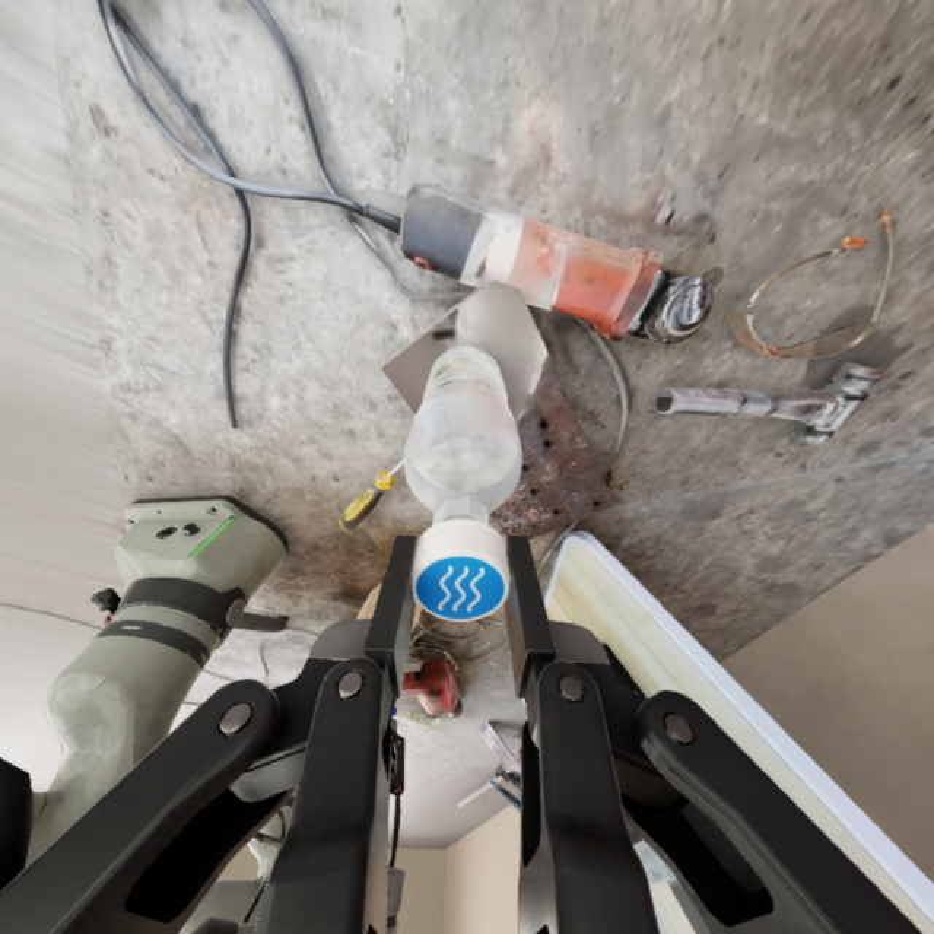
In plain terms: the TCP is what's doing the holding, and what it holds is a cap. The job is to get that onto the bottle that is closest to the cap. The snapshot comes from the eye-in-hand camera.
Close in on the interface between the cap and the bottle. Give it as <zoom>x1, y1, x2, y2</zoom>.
<zoom>380, 390, 610, 620</zoom>
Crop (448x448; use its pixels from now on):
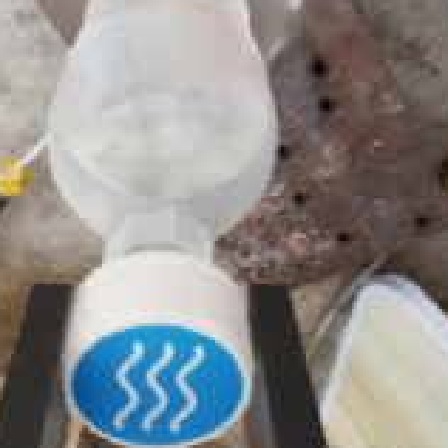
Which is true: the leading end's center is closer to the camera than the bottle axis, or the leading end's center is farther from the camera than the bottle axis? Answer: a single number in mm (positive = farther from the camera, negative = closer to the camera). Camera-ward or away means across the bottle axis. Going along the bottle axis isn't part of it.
-16.9
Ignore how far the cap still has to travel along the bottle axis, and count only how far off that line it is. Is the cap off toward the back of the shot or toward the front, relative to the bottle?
Toward the front
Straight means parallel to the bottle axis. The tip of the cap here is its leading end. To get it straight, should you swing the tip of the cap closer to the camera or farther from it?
closer
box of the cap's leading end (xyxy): [68, 251, 249, 388]
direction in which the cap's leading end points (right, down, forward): [0.00, -0.46, 0.89]
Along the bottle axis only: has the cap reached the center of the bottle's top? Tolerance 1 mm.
no
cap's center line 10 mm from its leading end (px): (158, 368)
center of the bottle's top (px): (158, 278)
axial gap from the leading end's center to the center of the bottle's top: 27.6 mm
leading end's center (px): (159, 324)
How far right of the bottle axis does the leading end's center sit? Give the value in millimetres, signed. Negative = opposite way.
+0.3
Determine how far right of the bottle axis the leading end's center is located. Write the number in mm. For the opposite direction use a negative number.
+0.3
